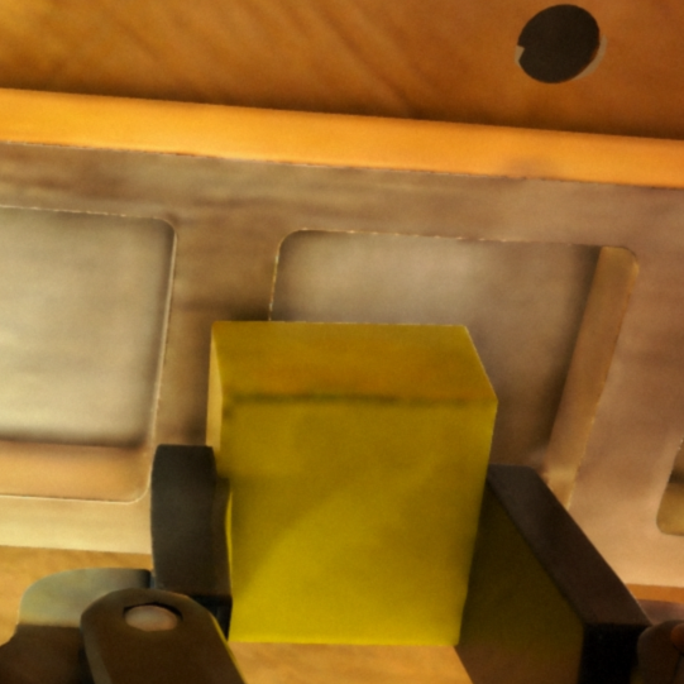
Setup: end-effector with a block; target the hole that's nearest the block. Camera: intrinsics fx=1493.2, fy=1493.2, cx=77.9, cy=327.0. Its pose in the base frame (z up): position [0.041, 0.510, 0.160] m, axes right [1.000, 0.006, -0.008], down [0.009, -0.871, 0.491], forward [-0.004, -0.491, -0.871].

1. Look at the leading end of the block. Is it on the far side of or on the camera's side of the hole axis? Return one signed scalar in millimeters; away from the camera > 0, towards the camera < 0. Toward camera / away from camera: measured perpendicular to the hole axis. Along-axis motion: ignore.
+1.9

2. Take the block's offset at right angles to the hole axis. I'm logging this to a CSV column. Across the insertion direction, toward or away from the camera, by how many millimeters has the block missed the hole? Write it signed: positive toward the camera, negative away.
-1.9

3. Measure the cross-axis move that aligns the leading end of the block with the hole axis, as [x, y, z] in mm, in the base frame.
[11.7, 6.3, 0.0]

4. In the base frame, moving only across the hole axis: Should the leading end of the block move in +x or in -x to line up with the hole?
+x

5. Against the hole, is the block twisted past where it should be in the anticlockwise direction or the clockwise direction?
anticlockwise

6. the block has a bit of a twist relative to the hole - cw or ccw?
ccw

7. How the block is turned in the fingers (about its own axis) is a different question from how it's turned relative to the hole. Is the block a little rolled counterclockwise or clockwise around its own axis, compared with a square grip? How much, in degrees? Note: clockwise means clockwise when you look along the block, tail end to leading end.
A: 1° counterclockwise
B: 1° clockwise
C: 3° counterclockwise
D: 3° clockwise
C

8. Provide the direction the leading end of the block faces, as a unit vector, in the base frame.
[0.00, -0.03, -1.00]

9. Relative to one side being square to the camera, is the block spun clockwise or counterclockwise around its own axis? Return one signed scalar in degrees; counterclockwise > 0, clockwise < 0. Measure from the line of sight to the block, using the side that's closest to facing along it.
-17

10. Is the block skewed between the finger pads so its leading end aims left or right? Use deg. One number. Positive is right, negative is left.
-1

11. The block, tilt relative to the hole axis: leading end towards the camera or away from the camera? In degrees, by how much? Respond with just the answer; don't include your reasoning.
Away, 2°

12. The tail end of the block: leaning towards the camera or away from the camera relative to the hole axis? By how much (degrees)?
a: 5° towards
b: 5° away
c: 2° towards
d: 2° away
c
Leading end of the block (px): (326, 444)
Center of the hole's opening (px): (430, 386)
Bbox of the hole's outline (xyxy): [239, 224, 641, 530]
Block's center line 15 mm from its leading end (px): (345, 520)
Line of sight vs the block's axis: 33°
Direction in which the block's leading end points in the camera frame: [0.01, -0.47, 0.88]
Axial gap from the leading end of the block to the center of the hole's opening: 2.8 mm
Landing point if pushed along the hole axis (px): (323, 431)
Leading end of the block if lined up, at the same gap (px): (435, 399)
